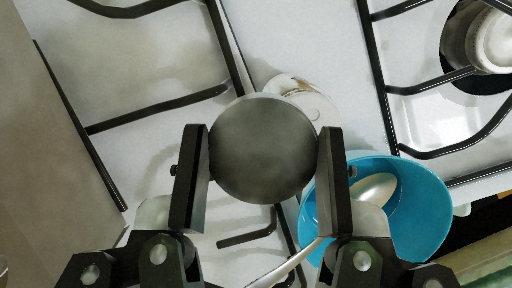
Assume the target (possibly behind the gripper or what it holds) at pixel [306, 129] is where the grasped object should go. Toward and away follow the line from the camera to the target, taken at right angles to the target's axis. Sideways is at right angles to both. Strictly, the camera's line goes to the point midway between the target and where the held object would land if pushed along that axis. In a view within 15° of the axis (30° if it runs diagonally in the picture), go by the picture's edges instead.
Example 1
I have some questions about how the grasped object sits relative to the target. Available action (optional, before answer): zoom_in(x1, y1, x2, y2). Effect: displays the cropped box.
zoom_in(140, 0, 420, 280)
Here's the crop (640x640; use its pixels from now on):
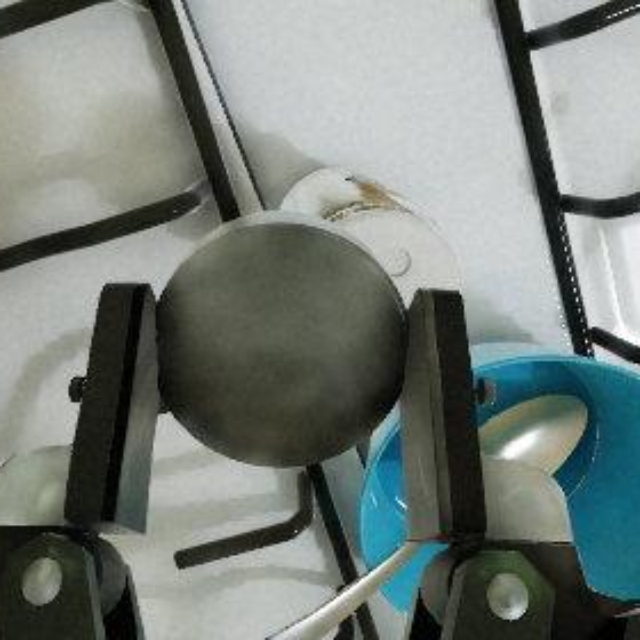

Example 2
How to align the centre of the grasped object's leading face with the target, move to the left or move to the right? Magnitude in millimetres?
Right, 22 mm

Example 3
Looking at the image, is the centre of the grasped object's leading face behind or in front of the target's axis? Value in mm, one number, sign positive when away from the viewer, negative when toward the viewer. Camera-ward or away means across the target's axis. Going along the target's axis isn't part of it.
-10

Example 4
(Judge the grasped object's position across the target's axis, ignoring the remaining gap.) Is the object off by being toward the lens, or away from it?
Toward the lens, 10 mm.
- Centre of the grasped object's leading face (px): (279, 328)
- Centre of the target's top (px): (379, 296)
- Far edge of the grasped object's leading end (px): (318, 426)
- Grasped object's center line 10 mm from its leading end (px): (279, 347)
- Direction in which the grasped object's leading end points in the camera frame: [0.01, -0.33, 0.94]
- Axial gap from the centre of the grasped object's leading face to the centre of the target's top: 25 mm
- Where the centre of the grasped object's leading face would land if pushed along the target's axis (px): (276, 291)
